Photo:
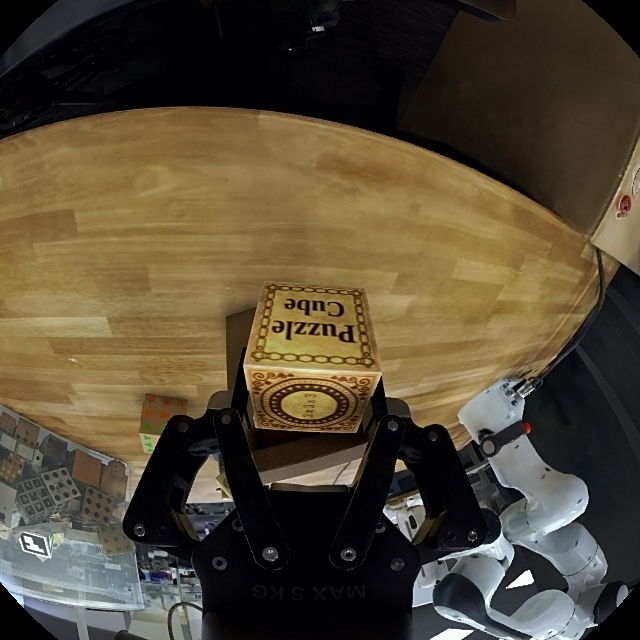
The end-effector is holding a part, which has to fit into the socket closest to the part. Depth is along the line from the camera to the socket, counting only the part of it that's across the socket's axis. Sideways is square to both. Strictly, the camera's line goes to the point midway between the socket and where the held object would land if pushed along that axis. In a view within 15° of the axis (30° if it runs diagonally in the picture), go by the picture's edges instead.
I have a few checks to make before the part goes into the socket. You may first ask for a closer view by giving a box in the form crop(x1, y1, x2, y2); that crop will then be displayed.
crop(190, 240, 460, 510)
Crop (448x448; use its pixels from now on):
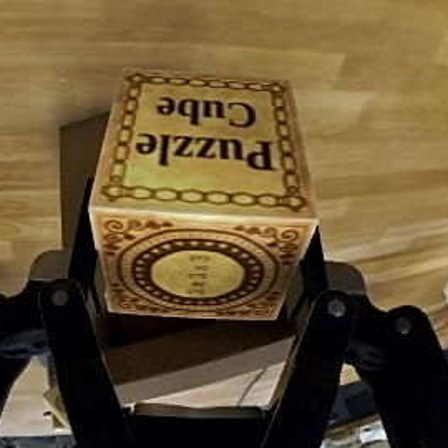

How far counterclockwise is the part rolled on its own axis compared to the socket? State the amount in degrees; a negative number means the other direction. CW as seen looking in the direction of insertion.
-13.9

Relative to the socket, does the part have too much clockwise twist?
Yes.

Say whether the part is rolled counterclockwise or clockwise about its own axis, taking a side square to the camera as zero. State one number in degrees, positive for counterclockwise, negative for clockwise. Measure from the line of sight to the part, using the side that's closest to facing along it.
3.3

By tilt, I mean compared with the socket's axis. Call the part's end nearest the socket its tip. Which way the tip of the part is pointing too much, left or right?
It points too much to the left.

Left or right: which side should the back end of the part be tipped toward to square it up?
Left

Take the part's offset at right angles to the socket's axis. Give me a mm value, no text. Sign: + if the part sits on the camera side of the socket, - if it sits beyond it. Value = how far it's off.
7.5

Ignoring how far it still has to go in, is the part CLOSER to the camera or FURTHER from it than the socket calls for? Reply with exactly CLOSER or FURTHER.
CLOSER

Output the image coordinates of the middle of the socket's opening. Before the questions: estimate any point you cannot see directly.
(159, 262)

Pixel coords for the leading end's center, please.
(194, 246)

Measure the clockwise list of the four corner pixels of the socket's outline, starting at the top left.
(84, 222), (212, 183), (253, 309), (98, 351)

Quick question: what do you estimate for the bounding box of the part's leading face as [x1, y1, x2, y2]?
[108, 182, 275, 320]

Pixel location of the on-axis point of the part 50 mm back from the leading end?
(204, 152)

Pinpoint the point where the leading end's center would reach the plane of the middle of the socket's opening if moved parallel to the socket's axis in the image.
(200, 260)
